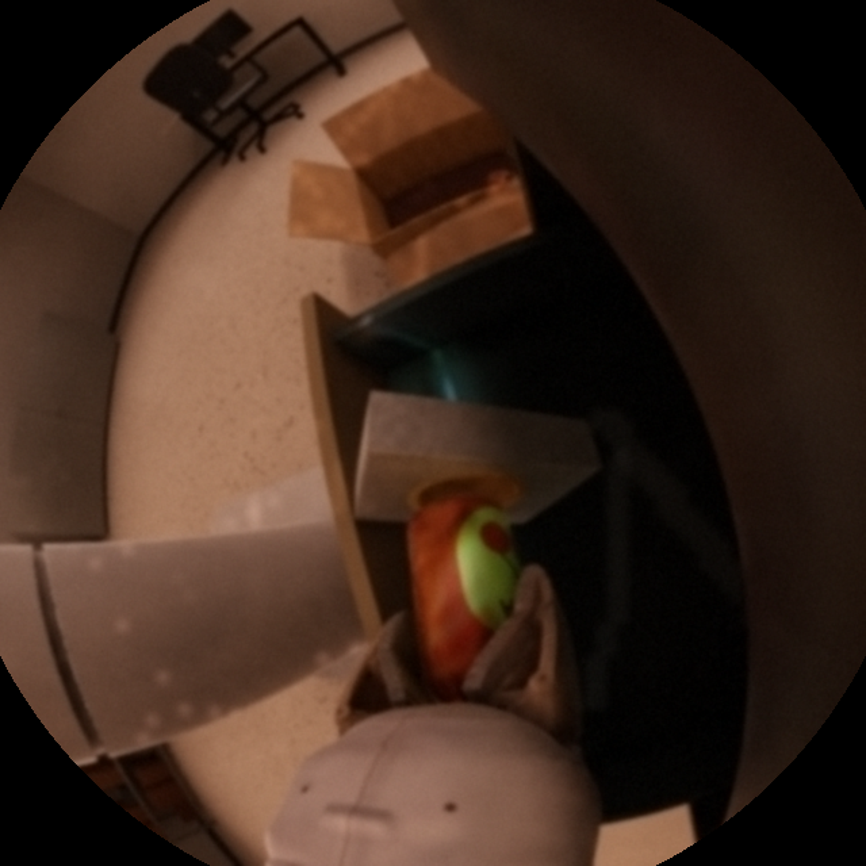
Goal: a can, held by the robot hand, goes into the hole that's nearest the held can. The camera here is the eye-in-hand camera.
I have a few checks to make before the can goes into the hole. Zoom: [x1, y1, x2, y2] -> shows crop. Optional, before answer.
[280, 430, 580, 730]
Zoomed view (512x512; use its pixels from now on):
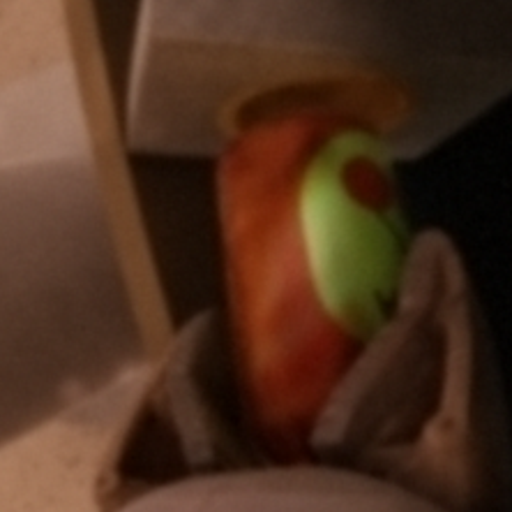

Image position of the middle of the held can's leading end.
x=298, y=144

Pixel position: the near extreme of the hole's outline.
x=318, y=79

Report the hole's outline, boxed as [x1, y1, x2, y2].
[233, 78, 405, 144]

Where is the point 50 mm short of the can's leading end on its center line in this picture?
x=321, y=262

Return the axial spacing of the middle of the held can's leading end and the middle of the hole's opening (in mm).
9 mm

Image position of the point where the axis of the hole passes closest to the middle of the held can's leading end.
x=322, y=136

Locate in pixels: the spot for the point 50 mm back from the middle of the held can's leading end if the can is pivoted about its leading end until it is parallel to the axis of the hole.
x=308, y=271

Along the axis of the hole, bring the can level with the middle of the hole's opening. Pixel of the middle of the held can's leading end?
x=296, y=123

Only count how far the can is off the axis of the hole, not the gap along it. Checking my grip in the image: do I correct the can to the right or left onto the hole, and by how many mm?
Right, 9 mm

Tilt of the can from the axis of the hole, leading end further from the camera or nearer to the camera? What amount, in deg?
Further, 13°

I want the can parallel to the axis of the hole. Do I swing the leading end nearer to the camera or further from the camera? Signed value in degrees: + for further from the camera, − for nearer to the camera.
-13

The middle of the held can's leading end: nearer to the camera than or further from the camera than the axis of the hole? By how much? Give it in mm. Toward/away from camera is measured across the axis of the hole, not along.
Unclear from this view: probably between 1 mm nearer and 9 mm further. A closer look or another angle would help.

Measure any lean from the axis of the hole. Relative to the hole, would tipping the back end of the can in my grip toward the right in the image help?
No

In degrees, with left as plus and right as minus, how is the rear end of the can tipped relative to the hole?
-5°
